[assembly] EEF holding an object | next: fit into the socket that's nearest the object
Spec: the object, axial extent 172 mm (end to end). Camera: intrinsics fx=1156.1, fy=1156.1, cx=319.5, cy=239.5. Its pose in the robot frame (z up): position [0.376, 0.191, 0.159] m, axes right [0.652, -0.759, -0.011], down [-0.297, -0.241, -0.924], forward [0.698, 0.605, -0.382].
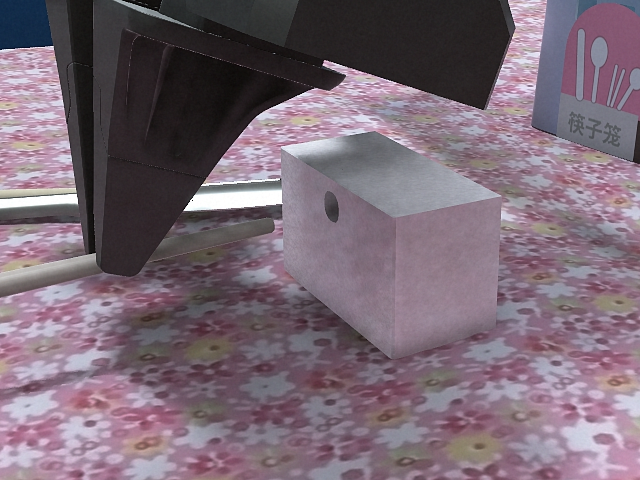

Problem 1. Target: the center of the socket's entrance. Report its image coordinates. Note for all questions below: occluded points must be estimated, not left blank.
[331, 206]

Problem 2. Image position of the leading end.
[271, 224]

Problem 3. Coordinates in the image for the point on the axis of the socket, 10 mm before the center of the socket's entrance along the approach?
[300, 212]

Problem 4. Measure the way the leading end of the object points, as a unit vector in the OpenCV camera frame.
[0.87, -0.20, 0.46]

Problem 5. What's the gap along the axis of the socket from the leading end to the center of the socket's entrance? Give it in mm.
18 mm

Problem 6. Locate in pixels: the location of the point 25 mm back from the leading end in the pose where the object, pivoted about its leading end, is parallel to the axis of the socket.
[190, 240]

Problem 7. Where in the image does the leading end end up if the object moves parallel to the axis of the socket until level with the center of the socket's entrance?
[328, 213]

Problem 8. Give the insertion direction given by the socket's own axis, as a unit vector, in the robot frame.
[0.92, -0.38, 0.00]

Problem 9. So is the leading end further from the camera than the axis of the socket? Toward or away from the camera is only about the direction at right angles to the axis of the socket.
yes

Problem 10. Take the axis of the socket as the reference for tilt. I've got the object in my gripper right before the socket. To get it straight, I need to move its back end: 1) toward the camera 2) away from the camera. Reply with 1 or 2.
2

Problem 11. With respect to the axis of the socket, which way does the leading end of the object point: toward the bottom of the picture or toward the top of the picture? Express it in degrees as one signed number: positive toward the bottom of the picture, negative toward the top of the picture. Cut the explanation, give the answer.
-1

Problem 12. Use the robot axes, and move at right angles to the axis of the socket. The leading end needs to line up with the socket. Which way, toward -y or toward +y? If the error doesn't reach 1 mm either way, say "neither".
-y

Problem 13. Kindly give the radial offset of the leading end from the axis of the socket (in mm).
4 mm
